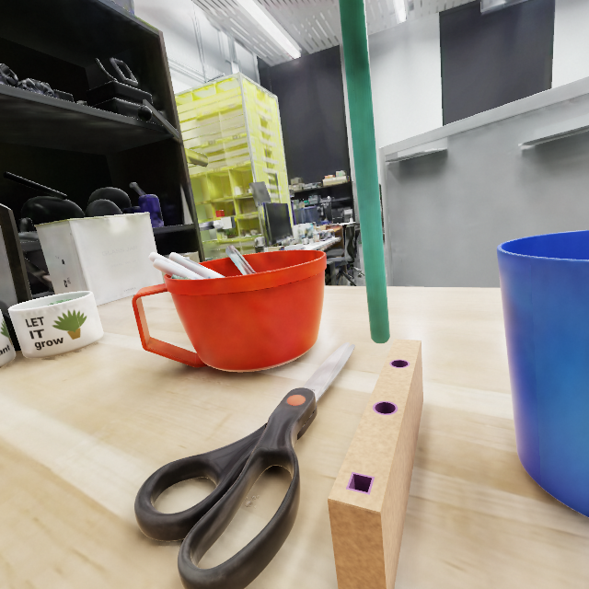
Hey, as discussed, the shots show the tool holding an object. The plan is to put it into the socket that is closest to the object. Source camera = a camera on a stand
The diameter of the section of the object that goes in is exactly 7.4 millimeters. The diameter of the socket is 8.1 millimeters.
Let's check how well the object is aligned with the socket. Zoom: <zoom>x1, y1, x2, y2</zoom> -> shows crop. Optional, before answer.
<zoom>300, 260, 470, 430</zoom>
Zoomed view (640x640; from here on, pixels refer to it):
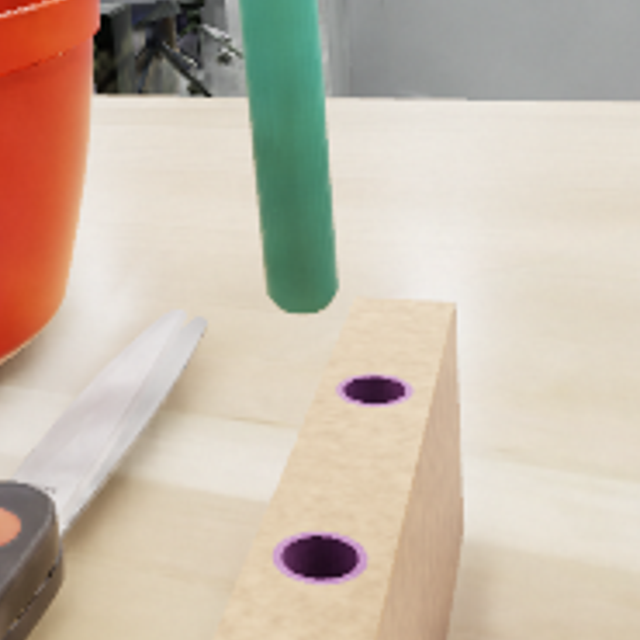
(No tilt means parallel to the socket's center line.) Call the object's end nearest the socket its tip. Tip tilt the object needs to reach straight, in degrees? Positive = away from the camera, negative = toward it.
-4°
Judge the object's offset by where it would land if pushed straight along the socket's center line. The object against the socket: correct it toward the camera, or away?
toward the camera
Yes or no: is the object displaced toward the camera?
No
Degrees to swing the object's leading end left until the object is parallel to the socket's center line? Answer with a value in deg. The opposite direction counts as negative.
1
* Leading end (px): (303, 302)
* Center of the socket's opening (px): (319, 557)
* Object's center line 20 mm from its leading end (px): (287, 117)
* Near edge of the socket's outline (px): (321, 579)
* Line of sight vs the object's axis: 64 deg
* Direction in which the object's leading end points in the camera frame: [0.15, 0.95, 0.29]
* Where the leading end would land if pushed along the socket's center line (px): (319, 542)
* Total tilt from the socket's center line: 4 deg
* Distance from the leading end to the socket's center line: 0.0028 m
